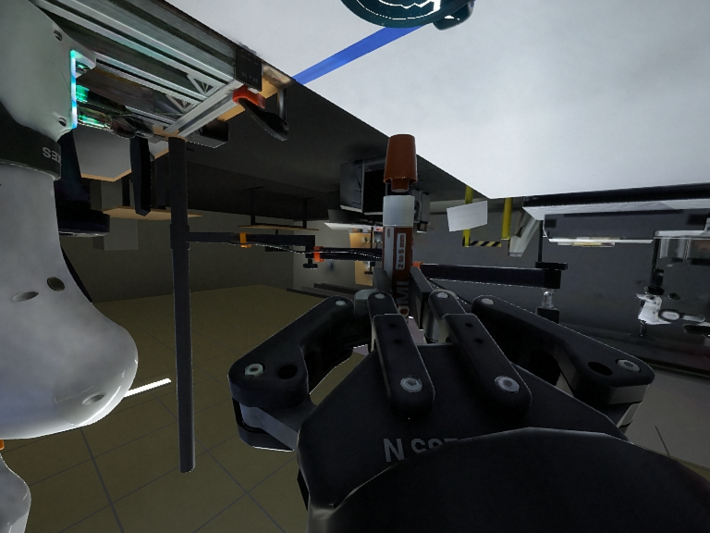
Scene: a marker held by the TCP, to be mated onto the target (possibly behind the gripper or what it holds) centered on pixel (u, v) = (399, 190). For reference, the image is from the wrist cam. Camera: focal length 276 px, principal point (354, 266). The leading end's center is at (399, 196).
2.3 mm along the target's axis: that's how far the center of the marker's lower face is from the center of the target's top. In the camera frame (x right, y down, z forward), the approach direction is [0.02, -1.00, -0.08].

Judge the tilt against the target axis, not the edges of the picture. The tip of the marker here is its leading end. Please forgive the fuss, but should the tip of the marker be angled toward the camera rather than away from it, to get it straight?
No
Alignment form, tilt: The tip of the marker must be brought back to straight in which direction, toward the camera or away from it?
The tip must be brought back 5.6° away from the camera.
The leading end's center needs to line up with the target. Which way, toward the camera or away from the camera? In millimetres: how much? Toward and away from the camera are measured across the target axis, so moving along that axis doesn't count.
Can't tell exactly from this view: somewhere between 8.0 mm toward and 5.0 mm away. A closer look or another angle would help.
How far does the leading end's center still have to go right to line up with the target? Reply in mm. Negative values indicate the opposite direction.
0.3
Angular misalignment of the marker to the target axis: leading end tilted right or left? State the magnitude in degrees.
Right, 0.2°
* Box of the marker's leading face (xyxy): [383, 195, 414, 197]
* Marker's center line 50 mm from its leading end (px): (395, 280)
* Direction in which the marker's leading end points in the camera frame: [0.01, -0.98, -0.18]
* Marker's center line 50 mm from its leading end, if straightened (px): (396, 282)
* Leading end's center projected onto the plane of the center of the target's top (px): (399, 192)
